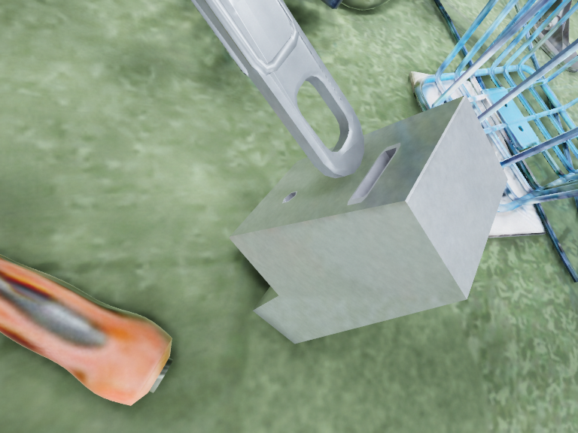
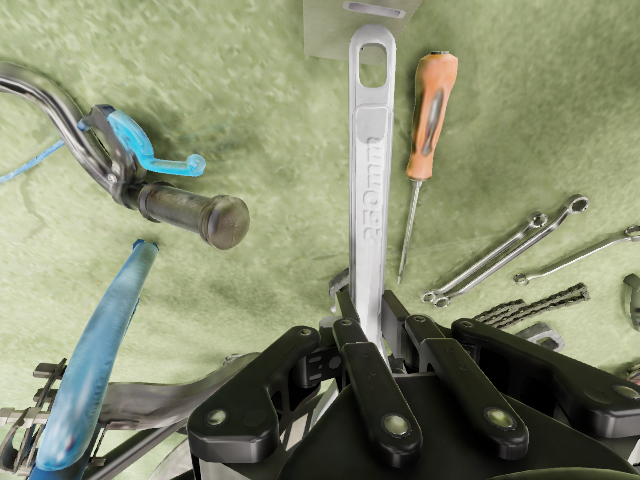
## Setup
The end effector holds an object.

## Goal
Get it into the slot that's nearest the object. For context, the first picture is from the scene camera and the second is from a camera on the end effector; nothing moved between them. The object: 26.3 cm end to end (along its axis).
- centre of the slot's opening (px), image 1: [375, 172]
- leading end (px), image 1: [355, 166]
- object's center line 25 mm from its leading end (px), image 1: [310, 101]
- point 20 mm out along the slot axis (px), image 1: [340, 117]
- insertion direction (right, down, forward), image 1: [0.58, 0.75, 0.34]
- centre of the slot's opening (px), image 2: [374, 10]
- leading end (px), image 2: [372, 24]
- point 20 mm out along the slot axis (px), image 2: [367, 55]
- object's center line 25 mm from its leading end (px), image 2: [371, 77]
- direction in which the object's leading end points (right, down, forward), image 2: [0.00, -0.99, -0.14]
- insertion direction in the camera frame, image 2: [0.12, -0.97, -0.21]
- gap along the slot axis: 4.2 mm
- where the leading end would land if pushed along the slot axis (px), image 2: [373, 15]
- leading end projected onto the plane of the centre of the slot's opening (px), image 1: [362, 177]
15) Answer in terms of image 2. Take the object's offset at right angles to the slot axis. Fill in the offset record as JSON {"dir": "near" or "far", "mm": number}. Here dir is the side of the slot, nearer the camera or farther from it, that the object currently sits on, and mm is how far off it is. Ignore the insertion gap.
{"dir": "far", "mm": 4.7}
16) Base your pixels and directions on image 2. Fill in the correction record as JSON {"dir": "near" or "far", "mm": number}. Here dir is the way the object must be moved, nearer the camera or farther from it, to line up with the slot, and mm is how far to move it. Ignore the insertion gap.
{"dir": "near", "mm": 4.7}
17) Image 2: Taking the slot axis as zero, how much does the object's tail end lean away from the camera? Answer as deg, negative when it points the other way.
-3
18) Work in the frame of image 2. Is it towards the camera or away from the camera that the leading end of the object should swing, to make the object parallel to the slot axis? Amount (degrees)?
3° towards
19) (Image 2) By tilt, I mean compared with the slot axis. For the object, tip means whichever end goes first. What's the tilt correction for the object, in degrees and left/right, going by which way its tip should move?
7° right
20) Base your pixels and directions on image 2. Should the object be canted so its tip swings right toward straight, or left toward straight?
Right
